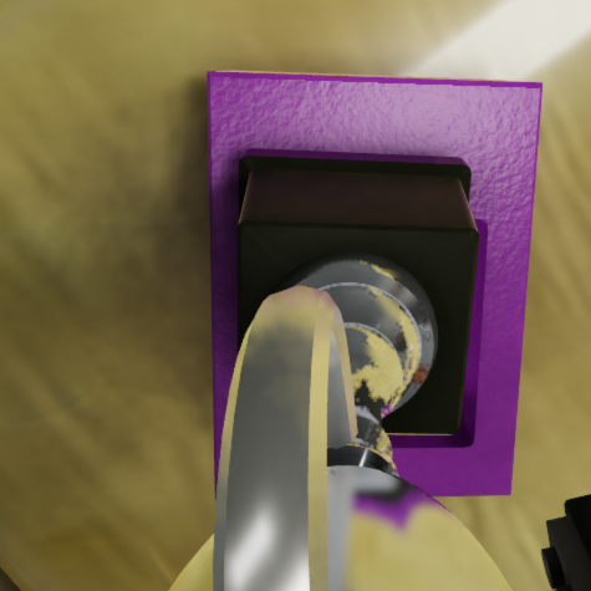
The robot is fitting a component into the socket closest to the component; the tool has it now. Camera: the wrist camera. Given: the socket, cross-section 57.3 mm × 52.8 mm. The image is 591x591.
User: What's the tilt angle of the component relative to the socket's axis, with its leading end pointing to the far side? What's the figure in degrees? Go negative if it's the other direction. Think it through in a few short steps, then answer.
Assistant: If it were straight, the component would be seen about 15° from end-on
It's seen about 20° from end-on
Its tail end leans 20 - 15 = 5° to the far side, so its leading end points to the near side
Final answer: -5
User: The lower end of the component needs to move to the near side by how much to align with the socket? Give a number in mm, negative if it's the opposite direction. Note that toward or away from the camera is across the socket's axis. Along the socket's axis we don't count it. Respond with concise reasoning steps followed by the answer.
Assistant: Leading end at (350, 267), socket at (370, 337)
Gap along the axis ≈ 5.4 mm
Pushed straight in, it lands at (349, 261)
Its miss has a component of 78.2 px to the near side
Scale that way ≈ 4.12 px/mm
Offset = 78.2 / 4.12 = 19.0 mm
Final answer: -19.0
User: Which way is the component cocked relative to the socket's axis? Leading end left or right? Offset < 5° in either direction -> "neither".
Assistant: neither
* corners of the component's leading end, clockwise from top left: (242, 147), (466, 157), (446, 373), (243, 369)
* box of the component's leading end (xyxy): [242, 147, 466, 373]
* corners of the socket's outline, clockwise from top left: (256, 215), (488, 219), (473, 447), (257, 449)
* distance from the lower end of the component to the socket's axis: 19.0 mm
